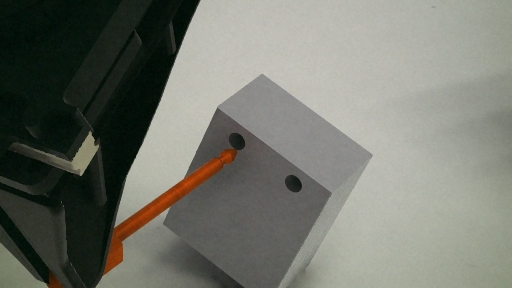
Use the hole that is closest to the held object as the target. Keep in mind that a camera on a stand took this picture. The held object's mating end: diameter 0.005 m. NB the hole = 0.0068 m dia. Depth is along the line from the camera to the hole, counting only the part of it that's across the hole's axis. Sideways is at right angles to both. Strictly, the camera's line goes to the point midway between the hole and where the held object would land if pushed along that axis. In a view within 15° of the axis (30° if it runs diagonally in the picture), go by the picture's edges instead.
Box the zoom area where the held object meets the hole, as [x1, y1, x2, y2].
[170, 100, 270, 200]
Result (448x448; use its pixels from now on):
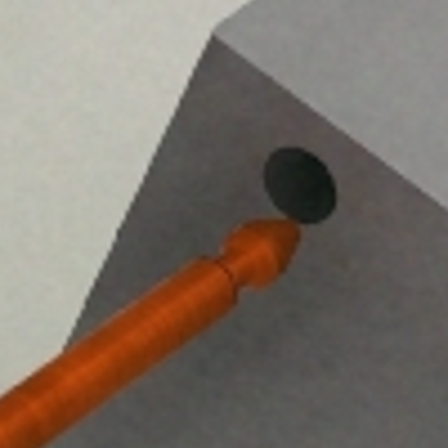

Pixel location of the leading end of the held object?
(291, 229)

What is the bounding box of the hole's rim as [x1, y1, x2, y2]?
[263, 146, 336, 224]

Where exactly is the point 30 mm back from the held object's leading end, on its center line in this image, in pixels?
(74, 384)

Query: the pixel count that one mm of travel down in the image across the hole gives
12.6

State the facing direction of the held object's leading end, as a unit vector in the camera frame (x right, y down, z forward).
[0.53, -0.39, 0.75]

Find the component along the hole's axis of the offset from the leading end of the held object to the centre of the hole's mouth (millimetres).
1.6 mm

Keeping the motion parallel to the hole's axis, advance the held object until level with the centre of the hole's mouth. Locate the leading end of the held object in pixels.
(301, 220)

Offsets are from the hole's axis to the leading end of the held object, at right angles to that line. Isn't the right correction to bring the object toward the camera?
Yes

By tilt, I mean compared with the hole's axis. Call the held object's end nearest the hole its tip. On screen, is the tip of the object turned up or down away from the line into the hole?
down
